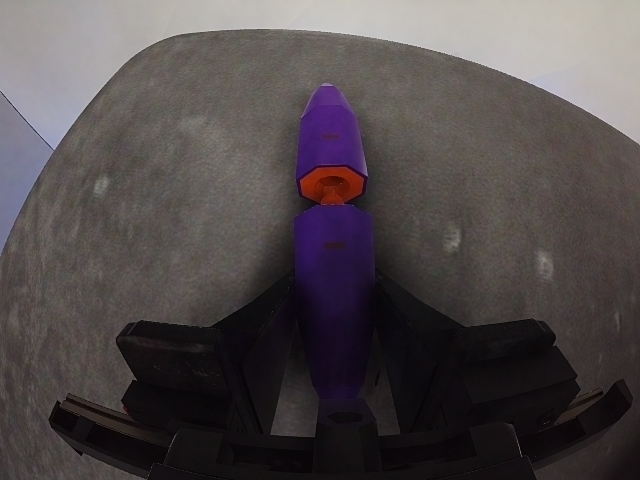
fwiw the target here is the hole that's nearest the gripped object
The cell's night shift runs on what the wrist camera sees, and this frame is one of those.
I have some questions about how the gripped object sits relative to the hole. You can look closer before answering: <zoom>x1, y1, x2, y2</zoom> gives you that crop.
<zoom>270, 150, 380, 260</zoom>
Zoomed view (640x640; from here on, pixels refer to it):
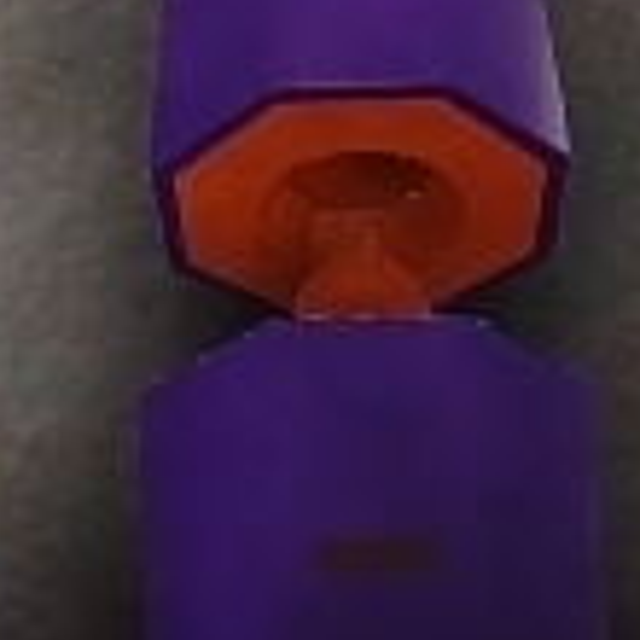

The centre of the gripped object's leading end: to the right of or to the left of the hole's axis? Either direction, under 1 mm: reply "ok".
ok

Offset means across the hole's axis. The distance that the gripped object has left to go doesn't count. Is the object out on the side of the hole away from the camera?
Yes

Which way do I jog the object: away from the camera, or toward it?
toward
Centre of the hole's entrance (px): x=361, y=212
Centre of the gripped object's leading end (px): x=359, y=267
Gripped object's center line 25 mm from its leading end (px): x=370, y=544
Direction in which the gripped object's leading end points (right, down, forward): [-0.02, -0.91, 0.41]
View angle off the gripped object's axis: 57.2°

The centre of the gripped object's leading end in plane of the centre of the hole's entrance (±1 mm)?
No
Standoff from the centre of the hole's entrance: 4.4 mm
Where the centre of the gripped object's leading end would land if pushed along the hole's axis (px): x=357, y=224
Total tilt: 0.3°
